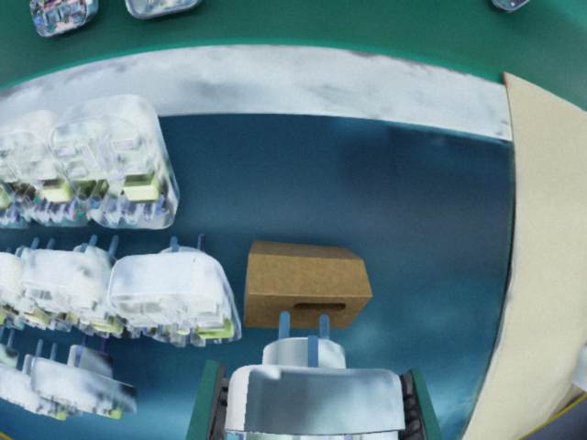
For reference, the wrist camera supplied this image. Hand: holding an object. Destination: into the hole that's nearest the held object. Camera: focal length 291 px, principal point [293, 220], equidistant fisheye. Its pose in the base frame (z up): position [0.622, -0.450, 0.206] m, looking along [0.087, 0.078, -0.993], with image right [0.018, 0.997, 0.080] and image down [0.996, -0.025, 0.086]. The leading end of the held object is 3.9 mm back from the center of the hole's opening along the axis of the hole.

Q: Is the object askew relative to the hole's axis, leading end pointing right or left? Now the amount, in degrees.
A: Right, 6 degrees
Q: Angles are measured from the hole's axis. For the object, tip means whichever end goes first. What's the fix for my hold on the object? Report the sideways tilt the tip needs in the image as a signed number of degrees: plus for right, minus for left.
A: -6°
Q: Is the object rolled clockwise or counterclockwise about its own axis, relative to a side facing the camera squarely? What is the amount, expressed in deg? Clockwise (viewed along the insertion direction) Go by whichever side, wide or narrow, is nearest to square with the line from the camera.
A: Clockwise, 11 degrees
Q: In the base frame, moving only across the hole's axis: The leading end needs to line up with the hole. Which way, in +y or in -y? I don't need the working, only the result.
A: +y
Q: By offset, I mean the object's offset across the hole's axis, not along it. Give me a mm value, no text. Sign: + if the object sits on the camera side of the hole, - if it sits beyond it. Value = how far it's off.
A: 3
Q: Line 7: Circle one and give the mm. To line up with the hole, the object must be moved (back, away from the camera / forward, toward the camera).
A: Back, away from the camera, 3 mm
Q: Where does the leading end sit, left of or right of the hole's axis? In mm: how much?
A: Left, 8 mm
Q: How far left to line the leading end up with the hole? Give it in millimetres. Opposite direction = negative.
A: -8
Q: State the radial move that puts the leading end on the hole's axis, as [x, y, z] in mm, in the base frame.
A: [1.5, 8.0, -1.3]
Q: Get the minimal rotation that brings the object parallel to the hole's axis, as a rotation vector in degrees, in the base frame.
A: [-5, -1, 4]
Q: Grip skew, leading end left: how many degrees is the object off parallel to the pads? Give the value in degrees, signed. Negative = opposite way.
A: 0
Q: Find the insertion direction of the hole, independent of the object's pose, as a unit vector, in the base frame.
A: [-0.64, 0.00, -0.77]
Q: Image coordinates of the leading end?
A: [304, 313]
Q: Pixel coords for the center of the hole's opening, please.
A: [319, 307]
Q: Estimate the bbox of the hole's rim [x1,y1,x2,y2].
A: [292, 302, 346, 311]
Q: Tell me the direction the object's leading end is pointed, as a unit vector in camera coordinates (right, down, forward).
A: [0.03, -0.71, 0.70]
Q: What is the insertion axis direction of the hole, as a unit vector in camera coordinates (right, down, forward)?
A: [-0.07, -0.71, 0.70]
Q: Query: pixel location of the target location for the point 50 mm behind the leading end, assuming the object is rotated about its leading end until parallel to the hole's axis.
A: [315, 417]
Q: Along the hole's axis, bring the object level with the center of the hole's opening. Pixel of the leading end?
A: [304, 306]
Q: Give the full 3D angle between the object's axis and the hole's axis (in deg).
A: 6 degrees
